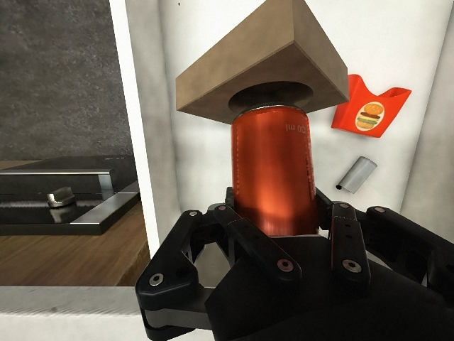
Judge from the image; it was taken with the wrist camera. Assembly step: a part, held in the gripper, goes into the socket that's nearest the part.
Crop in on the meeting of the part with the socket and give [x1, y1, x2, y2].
[160, 60, 370, 270]
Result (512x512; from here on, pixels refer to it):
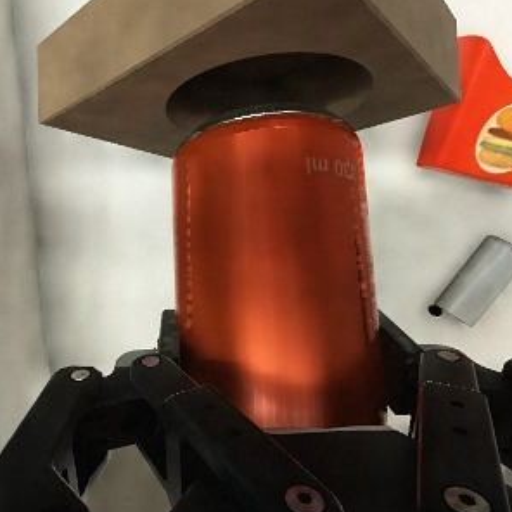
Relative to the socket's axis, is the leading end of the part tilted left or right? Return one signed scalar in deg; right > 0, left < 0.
-1
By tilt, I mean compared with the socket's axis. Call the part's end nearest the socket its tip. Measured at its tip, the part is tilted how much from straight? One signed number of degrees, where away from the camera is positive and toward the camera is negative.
+5°
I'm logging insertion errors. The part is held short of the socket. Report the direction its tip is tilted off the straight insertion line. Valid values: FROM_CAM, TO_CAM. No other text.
FROM_CAM
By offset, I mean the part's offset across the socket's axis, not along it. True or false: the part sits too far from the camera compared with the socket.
True
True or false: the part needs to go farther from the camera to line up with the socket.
False
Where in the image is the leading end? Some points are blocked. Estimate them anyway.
(260,138)
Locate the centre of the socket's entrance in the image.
(264,105)
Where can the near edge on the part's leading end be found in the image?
(258,100)
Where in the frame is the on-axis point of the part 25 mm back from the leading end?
(264,204)
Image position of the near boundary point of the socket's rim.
(262,54)
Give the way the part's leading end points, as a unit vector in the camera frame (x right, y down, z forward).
[-0.03, -0.99, 0.14]
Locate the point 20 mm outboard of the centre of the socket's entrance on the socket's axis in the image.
(266,164)
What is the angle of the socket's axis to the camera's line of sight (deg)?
68
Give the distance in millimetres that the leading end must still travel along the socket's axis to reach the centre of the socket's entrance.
7 mm
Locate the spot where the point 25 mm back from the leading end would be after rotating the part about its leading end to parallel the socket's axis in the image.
(263,206)
